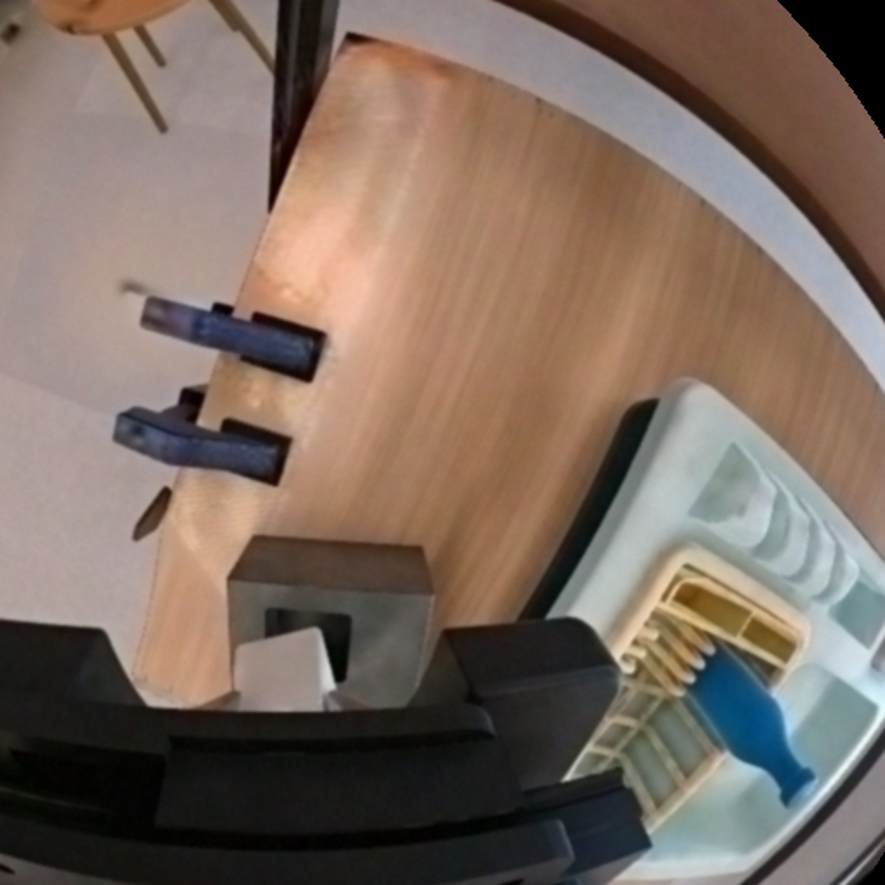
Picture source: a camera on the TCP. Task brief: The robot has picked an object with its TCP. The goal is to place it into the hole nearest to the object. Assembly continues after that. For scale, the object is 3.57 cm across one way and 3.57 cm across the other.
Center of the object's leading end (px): (287, 673)
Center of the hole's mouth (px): (306, 647)
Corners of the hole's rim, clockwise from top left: (264, 606), (352, 614), (346, 683), (265, 675)
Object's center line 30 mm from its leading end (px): (288, 708)
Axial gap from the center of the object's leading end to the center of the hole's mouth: 16.4 mm
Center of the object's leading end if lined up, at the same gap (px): (301, 669)
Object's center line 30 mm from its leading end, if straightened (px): (274, 721)

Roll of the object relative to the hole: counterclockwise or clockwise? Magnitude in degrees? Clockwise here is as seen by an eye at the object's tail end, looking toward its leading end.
Counterclockwise, 17 degrees

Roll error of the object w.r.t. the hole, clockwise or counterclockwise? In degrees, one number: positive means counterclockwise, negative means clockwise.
17

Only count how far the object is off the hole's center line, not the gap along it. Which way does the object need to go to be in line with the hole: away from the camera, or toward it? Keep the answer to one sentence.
It needs to go toward the camera.

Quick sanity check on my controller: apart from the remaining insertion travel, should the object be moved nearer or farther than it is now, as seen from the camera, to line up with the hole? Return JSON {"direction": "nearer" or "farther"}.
{"direction": "nearer"}

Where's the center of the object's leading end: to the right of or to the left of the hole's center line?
Left

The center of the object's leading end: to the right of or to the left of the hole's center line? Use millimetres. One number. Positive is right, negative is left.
-5.3

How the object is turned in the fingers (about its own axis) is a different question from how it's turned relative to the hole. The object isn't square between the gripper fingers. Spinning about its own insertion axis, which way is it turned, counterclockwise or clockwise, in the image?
counterclockwise

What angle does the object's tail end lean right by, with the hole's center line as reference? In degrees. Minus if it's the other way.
7

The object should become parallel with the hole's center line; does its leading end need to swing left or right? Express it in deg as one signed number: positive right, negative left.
7

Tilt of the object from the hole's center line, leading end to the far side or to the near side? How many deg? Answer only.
Far side, 14 degrees
